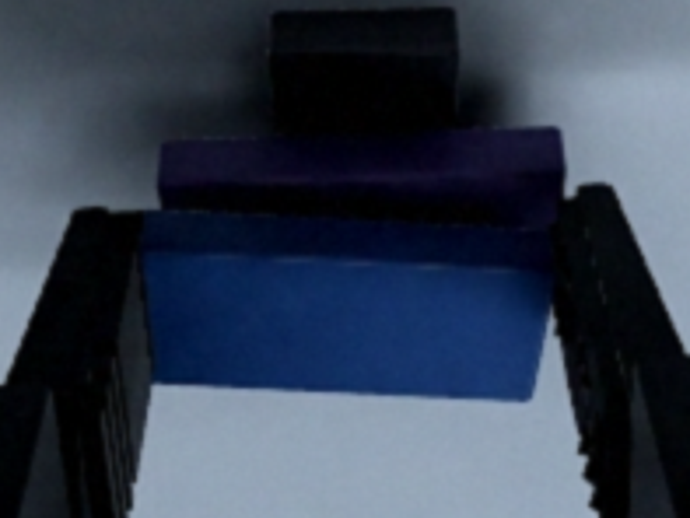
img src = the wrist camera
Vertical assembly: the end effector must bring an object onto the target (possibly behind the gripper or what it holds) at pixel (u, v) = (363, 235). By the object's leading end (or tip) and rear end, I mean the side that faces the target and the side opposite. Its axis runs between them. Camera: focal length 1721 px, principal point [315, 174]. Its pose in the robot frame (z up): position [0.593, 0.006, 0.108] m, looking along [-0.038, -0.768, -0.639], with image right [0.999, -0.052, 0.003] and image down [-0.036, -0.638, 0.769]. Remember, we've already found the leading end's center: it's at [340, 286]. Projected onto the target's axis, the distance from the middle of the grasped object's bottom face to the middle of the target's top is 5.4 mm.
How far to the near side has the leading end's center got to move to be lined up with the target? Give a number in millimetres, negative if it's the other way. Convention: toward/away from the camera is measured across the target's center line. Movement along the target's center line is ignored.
1.7
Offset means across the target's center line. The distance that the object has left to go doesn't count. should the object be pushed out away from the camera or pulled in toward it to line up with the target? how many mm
pulled in toward the camera, 1.7 mm
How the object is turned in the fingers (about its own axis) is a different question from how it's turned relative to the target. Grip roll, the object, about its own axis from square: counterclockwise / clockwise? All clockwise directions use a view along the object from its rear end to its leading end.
Clockwise
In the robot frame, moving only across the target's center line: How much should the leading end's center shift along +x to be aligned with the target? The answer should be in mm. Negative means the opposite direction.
2.6
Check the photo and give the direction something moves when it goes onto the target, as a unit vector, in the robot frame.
[0.00, 0.00, -1.00]
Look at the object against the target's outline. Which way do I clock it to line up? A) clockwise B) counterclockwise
B
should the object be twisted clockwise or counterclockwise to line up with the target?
counterclockwise
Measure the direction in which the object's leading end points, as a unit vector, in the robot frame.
[-0.01, -0.22, -0.98]
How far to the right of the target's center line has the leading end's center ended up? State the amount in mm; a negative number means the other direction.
-2.6
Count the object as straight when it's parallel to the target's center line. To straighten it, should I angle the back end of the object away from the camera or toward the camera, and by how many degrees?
Away from the camera, 13 degrees
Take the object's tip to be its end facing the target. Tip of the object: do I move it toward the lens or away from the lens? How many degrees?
Toward the lens, 13°
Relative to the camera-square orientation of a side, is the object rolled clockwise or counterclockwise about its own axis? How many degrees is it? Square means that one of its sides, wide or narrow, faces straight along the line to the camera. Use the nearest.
Clockwise, 5°
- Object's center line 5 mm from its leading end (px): [341, 318]
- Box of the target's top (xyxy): [152, 169, 570, 296]
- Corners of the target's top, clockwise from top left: [152, 184], [570, 169], [559, 283], [174, 296]
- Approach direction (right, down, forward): [0.00, -0.77, 0.64]
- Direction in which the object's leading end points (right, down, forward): [0.00, -0.61, 0.79]
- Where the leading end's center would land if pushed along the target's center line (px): [339, 246]
